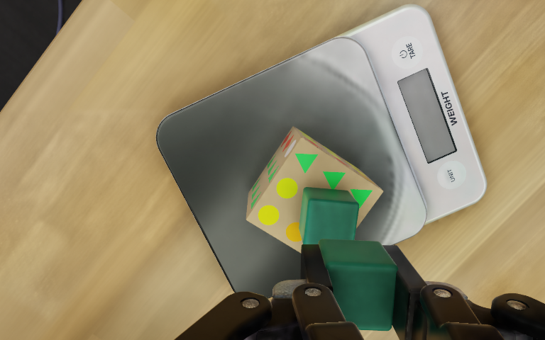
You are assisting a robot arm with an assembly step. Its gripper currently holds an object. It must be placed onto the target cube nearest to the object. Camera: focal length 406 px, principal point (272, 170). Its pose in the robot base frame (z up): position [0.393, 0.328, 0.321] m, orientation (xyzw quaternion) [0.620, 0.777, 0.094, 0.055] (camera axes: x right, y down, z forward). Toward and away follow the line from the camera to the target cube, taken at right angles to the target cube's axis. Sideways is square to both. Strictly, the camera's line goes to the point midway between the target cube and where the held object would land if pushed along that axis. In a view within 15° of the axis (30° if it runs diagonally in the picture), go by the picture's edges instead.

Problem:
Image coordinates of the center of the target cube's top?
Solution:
(331, 226)

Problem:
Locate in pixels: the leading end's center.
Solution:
(346, 267)

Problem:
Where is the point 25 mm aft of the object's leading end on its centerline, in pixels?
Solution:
(359, 298)

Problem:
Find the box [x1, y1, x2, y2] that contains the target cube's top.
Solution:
[303, 199, 360, 251]

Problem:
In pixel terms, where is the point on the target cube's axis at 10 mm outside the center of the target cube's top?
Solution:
(335, 233)

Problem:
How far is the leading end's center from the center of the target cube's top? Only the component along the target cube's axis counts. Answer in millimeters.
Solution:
34.8 mm

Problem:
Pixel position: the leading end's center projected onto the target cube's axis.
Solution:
(346, 255)

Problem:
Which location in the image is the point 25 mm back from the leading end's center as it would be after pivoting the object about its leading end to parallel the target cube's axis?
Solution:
(361, 299)

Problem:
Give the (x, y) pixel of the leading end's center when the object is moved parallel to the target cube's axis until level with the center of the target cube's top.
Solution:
(332, 236)

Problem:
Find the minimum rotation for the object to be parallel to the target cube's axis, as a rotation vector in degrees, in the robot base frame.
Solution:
[-2, 1, 0]

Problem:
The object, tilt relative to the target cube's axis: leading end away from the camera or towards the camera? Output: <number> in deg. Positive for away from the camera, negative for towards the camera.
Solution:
+2

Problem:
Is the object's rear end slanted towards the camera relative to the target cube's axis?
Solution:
Yes

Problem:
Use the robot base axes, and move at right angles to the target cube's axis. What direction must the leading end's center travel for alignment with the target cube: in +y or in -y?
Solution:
-y

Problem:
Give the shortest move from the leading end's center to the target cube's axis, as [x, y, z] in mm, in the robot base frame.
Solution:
[-5.1, -1.6, 0.0]

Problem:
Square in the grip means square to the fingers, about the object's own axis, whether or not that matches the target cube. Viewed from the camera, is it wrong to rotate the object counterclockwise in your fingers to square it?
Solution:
No

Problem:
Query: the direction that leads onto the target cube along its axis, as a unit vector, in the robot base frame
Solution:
[0.00, 0.00, -1.00]

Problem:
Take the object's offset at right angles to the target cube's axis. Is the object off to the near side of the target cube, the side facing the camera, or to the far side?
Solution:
far

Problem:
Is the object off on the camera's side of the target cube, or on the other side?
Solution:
the other side

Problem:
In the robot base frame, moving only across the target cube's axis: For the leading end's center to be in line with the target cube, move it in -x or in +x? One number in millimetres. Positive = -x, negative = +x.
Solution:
+5.1
